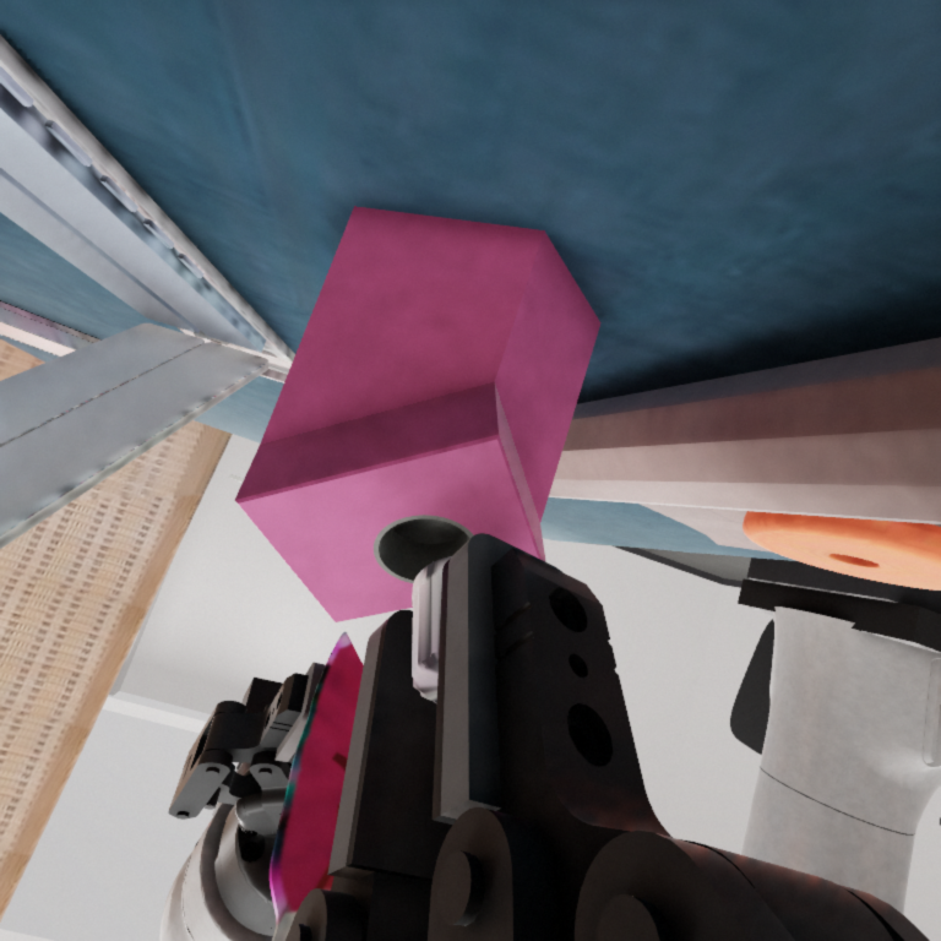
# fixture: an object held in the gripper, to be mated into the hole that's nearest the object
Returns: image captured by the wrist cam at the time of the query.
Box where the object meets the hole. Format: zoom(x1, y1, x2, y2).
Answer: zoom(360, 380, 650, 670)
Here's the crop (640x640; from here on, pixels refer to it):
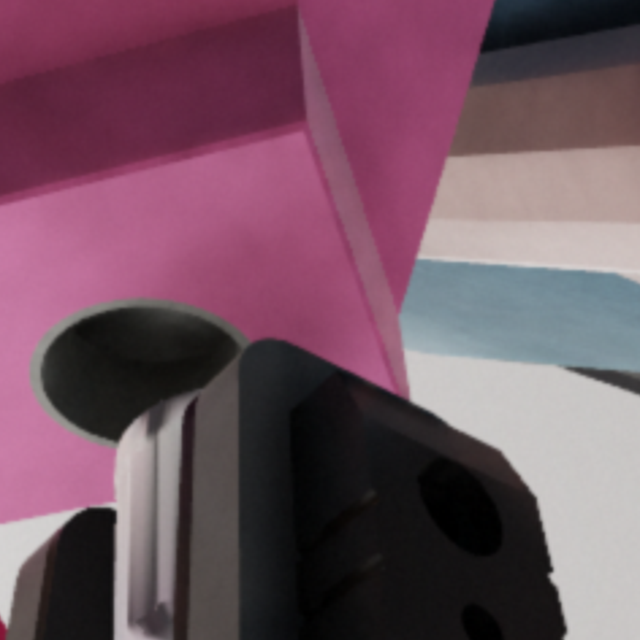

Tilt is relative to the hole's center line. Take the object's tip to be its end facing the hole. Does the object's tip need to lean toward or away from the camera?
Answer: It needs to lean toward the camera.

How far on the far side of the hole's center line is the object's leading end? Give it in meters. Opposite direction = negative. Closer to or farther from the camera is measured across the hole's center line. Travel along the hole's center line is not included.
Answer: -0.0067

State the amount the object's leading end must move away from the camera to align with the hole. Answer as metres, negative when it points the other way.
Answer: 0.0067

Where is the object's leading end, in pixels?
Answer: (224, 463)

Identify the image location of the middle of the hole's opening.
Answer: (147, 380)

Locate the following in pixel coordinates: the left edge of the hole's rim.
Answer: (40, 377)

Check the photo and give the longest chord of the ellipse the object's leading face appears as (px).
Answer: 215

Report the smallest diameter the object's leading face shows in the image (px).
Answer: 145

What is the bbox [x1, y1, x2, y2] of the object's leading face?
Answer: [116, 387, 331, 532]

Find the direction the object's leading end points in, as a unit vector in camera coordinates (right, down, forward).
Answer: [-0.03, -0.59, 0.81]

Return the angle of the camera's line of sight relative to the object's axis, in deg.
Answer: 49

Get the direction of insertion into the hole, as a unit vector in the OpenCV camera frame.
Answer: [-0.01, -0.65, 0.76]

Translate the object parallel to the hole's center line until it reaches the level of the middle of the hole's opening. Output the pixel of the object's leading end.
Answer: (224, 332)
